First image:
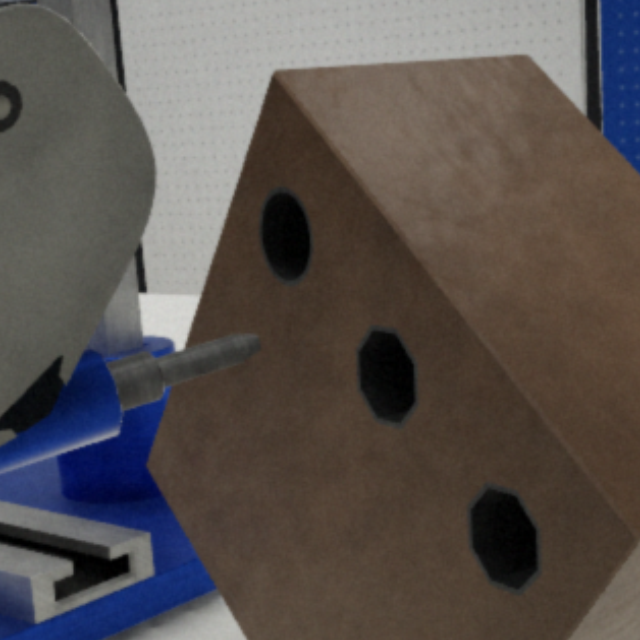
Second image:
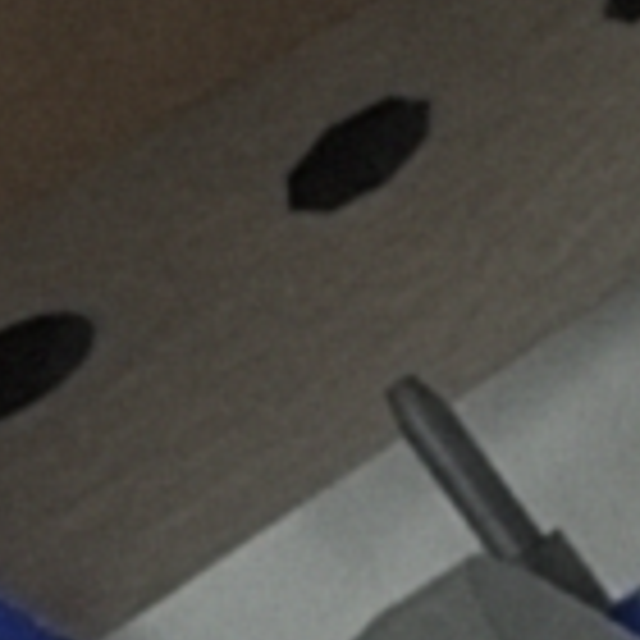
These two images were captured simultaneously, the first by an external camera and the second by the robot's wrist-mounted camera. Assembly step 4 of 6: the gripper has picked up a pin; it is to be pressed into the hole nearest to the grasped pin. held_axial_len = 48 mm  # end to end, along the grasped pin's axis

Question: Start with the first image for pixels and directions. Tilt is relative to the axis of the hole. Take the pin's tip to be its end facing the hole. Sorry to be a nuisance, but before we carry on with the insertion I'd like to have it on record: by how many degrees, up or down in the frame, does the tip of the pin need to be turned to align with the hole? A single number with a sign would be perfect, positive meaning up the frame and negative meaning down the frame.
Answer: -7°

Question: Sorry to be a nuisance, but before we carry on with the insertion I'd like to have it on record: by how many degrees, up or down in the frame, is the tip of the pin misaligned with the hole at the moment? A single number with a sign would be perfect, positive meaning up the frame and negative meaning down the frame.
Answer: +7°

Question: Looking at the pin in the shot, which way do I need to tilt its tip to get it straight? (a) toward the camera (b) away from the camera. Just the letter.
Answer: b

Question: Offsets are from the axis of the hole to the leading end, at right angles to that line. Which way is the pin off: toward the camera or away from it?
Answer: Away from the camera, 3.5 mm.

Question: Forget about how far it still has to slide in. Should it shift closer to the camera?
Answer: Yes

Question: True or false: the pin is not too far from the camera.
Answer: False

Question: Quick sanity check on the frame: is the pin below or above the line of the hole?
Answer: Above
